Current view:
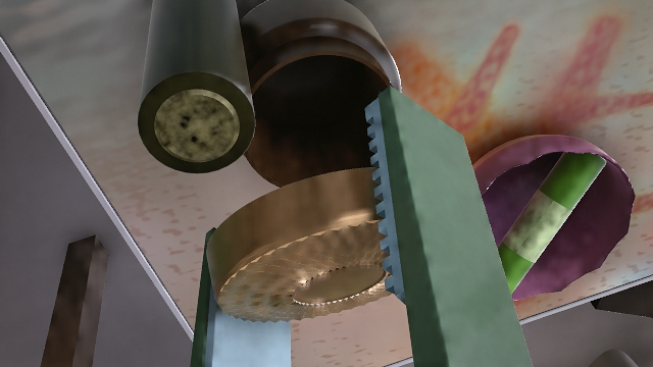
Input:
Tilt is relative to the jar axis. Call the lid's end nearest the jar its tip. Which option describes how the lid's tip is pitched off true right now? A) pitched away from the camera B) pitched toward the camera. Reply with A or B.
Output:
B
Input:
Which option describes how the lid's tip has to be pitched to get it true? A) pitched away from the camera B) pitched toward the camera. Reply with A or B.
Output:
A
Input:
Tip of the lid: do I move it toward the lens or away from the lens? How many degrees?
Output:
Away from the lens, 27.3°
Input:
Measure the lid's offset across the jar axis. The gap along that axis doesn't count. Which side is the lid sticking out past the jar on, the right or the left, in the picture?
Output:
left
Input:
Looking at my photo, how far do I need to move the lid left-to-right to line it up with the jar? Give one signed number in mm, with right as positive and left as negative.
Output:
+6.5 mm
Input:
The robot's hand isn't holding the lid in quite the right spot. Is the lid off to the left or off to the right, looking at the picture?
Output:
It's off to the left.
